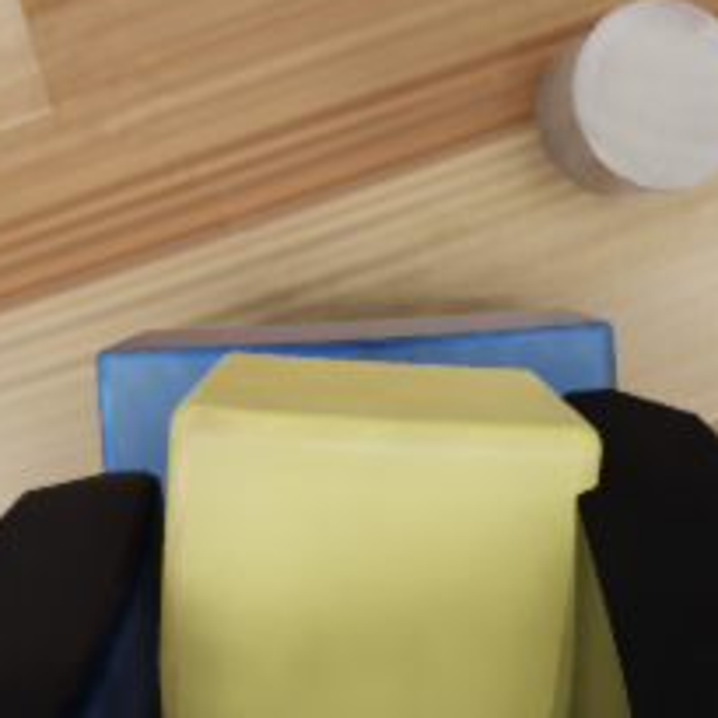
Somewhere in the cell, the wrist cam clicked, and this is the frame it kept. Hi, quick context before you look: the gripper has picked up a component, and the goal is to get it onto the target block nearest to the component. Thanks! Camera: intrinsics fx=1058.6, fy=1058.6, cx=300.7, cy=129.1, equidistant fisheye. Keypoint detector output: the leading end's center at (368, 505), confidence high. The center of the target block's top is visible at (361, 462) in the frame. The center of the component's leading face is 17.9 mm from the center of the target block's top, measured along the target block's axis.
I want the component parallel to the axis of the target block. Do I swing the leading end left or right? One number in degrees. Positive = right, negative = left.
-1
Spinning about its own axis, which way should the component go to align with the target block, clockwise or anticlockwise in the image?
It should go anticlockwise.
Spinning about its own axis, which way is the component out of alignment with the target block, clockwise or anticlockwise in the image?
It's out clockwise.
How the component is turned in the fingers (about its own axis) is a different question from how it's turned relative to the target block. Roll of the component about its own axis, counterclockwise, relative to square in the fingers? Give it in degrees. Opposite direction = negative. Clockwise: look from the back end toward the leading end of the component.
-7
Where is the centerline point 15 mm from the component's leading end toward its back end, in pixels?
(370, 553)
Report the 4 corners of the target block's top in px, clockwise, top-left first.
(91, 349), (617, 319), (623, 557), (110, 586)
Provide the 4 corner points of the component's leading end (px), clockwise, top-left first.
(222, 349), (535, 368), (507, 646), (206, 627)
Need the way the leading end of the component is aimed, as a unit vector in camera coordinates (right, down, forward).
[0.05, 0.08, 1.00]
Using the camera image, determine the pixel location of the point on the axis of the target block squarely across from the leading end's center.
(364, 501)
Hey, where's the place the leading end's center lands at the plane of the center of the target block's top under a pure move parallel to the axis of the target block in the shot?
(365, 466)
